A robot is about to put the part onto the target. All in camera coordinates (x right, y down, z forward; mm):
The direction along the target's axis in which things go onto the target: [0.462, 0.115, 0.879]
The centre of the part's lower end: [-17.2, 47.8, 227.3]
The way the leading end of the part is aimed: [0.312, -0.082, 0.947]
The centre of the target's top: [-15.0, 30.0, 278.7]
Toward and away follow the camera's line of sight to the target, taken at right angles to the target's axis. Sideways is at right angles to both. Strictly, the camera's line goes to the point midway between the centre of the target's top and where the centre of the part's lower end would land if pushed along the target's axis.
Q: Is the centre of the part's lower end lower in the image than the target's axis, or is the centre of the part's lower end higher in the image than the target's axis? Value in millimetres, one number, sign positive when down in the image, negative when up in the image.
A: 25.2
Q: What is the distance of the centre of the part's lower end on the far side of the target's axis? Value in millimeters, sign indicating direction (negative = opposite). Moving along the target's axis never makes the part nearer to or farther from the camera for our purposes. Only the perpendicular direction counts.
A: -19.5
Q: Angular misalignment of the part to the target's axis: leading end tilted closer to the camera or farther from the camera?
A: Farther
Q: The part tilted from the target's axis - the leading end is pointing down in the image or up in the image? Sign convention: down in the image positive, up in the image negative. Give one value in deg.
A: -12
